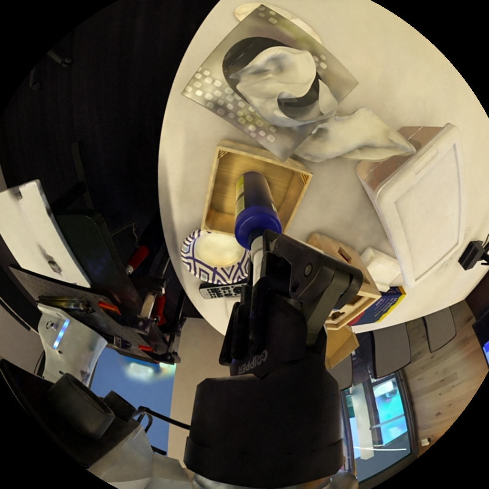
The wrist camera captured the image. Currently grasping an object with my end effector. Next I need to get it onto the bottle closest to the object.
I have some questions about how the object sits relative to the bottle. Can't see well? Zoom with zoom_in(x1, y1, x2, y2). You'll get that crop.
zoom_in(210, 190, 310, 290)
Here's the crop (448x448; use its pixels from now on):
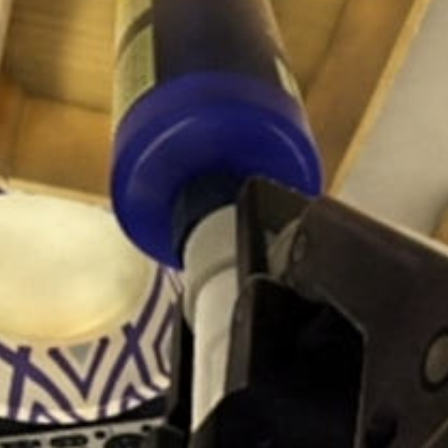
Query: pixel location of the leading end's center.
[249, 256]
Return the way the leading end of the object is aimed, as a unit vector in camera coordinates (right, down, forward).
[0.06, -0.59, 0.80]
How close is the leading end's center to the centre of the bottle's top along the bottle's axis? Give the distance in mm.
3.5 mm
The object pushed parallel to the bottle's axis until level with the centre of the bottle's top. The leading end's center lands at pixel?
[248, 246]
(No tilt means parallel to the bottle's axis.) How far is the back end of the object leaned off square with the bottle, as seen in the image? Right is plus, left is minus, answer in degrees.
-4°
